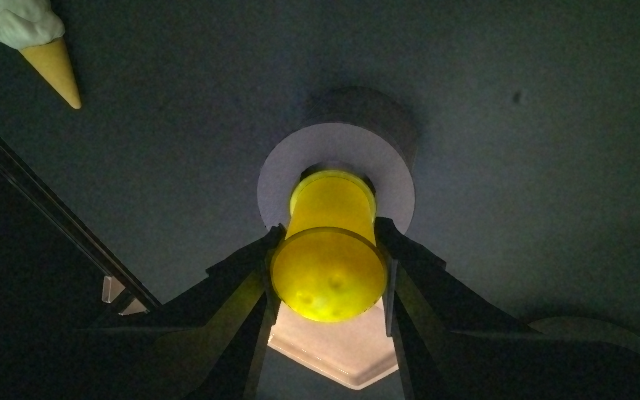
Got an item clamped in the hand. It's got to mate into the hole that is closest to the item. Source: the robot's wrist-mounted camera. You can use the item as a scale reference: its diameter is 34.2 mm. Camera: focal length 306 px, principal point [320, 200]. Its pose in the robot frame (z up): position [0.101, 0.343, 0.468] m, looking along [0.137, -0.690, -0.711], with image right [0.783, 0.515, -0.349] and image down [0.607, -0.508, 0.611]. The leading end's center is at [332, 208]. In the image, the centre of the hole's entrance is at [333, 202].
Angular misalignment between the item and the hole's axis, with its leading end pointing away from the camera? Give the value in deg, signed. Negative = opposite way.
-3
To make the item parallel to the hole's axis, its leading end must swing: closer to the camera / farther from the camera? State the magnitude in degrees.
Farther, 3°
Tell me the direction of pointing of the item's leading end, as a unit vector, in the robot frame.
[-0.10, -0.35, -0.93]
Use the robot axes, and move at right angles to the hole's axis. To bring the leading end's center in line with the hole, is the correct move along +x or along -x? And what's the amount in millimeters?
-x, 0.3 mm
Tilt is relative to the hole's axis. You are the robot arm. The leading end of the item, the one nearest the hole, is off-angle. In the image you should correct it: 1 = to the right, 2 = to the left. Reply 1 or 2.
1
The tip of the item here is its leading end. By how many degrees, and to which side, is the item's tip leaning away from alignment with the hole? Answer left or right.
5 degrees, left
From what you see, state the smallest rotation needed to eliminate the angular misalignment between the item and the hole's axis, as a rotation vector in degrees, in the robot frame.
[-1, -5, 2]
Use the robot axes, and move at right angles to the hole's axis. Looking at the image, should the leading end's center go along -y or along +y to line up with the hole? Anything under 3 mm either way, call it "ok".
ok
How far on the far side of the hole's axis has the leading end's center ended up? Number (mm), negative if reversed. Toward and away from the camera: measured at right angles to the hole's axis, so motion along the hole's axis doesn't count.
0.2
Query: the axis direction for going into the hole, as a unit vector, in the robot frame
[0.00, -0.36, -0.93]
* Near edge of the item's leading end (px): [342, 170]
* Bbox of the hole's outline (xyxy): [290, 160, 377, 240]
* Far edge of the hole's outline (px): [324, 239]
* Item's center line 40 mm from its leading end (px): [328, 275]
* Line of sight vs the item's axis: 28°
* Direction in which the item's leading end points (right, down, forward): [0.07, -0.45, 0.89]
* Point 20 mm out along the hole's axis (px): [327, 224]
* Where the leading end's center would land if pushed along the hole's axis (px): [333, 203]
